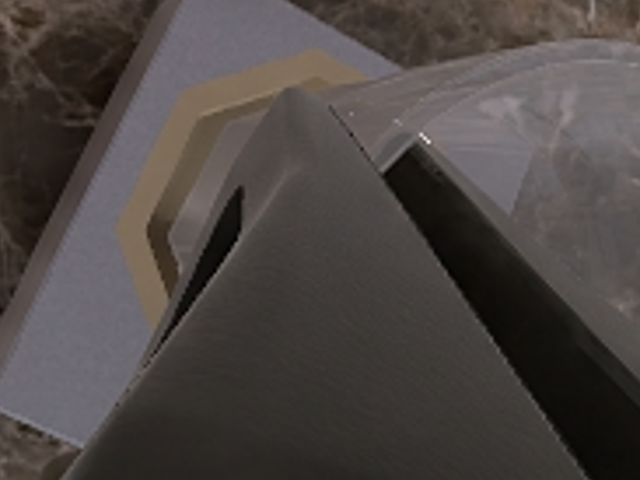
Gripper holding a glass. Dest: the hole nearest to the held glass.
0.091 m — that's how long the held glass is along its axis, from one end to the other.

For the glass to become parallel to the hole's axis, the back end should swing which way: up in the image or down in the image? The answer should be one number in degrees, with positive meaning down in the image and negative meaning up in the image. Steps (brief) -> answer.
Leading end at [322, 241]
10 mm back along its center line: [339, 251]
If it were straight, that would be at [341, 242]
The difference has a component of 9.2 px down in the image
At about 4.93 px/mm, that's 9.2 / 4.93 = 1.9 mm
Its back end leans asin(1.9 / 10) = 11° that way, so its leading end points up in the image
Answer: -11
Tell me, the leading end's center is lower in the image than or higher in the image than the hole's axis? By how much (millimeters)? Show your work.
Leading end at [322, 241], hole at [309, 239]
Gap along the axis ≈ 8.8 mm
Pushed straight in, it lands at [307, 241]
Its miss has a component of 2.2 px down in the image
Scale that way ≈ 4.49 px/mm
Offset = 2.2 / 4.49 = 0.5 mm
Answer: lower, 0.5 mm
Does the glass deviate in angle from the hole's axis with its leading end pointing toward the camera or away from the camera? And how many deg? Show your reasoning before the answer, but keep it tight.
Leading end at [322, 241]
10 mm back along its center line: [339, 251]
If it were straight, that would be at [341, 242]
The difference has a component of 0.9 px toward the camera
At about 4.55 px/mm, that's 0.9 / 4.55 = 0.2 mm
Its back end leans asin(0.2 / 10) = 1° that way, so its leading end points away from the camera
Answer: away, 1°
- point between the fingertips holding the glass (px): [332, 159]
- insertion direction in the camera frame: [-0.35, 0.19, 0.92]
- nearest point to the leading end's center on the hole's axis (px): [324, 239]
